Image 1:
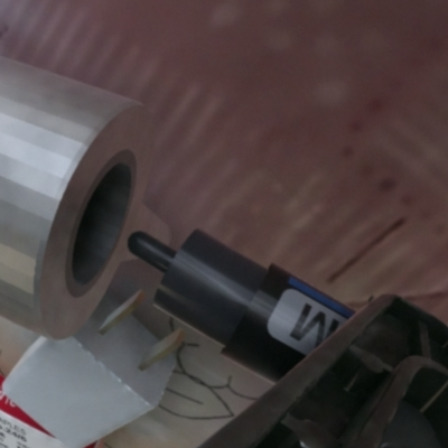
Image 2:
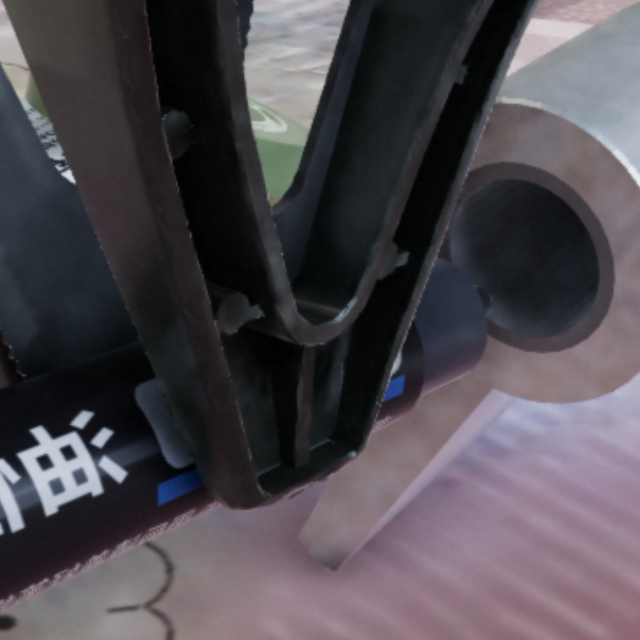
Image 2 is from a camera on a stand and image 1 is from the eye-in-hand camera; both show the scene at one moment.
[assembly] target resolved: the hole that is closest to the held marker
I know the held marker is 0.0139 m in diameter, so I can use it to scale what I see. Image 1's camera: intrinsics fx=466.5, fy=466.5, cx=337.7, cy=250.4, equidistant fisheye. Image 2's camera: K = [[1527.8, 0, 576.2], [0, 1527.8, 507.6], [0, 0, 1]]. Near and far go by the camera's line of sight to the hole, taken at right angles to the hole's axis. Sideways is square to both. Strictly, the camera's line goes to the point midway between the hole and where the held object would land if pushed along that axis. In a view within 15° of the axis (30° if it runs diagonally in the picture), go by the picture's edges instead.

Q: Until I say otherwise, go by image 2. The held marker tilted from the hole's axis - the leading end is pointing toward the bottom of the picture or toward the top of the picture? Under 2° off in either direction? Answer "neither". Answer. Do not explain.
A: down
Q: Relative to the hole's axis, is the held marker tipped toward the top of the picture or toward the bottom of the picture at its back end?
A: up
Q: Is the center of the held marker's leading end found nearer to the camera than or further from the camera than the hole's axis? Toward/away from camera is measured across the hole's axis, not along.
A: further
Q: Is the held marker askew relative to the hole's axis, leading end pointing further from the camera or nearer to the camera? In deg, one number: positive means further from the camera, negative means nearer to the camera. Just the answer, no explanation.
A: -1
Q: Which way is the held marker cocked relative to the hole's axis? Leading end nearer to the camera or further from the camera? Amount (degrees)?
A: 1° nearer
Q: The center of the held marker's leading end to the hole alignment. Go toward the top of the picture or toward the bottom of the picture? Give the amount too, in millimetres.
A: 0.6 mm up
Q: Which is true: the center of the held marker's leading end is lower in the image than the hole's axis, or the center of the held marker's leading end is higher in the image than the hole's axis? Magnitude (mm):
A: 0.6 mm lower
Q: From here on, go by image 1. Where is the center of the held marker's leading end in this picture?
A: (129, 236)
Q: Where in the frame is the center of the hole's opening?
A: (103, 224)
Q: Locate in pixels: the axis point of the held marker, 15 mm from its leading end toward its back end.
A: (225, 295)
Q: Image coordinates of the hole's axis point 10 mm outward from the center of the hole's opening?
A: (175, 252)
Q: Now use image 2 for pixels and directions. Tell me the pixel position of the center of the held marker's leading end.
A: (485, 298)
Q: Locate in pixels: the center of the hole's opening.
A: (523, 260)
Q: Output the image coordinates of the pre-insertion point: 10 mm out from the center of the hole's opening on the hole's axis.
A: (472, 300)
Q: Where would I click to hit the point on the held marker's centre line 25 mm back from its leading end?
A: (309, 371)
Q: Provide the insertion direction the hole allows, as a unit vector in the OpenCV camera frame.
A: [0.43, -0.49, 0.76]
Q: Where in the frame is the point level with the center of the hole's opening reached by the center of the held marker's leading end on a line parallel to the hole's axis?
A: (498, 287)
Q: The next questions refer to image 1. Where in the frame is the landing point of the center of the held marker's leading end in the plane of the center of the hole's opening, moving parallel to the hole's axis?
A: (111, 230)
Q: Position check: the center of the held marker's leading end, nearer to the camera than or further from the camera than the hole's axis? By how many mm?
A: 4.4 mm further
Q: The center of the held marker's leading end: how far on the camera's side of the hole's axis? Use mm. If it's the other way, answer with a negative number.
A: -4.4
